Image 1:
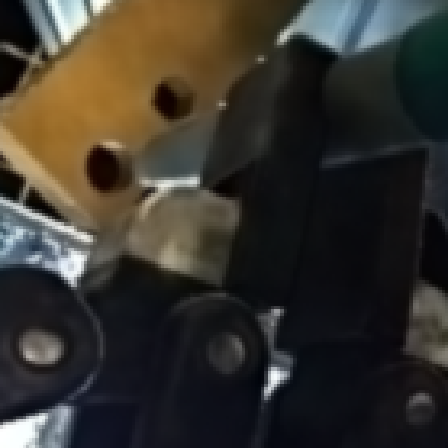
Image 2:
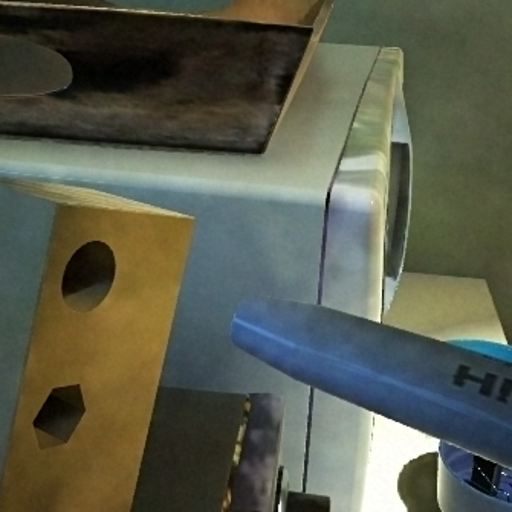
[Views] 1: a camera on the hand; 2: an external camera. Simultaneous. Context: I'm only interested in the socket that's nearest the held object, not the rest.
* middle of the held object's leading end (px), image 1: [150, 165]
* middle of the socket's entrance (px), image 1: [110, 168]
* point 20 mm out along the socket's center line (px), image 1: [137, 166]
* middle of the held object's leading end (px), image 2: [244, 320]
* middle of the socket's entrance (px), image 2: [89, 277]
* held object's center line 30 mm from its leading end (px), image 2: [419, 381]
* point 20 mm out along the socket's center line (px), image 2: [174, 307]
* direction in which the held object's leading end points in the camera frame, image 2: [-0.86, -0.26, 0.45]
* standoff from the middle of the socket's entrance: 33.3 mm
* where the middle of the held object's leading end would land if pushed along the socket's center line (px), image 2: [95, 268]
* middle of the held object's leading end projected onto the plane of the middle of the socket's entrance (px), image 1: [103, 169]
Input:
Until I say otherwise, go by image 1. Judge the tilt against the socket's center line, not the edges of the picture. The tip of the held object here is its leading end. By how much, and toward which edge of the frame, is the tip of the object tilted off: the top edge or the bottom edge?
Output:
3° toward the bottom edge
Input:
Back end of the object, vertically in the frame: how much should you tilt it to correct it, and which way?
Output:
3°, down
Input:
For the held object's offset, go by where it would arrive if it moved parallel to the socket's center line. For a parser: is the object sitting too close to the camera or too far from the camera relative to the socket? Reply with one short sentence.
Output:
It is too close to the camera.
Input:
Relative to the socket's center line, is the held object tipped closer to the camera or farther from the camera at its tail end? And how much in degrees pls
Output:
closer, 1°
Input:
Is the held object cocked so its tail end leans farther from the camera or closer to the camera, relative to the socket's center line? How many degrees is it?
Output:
closer, 1°
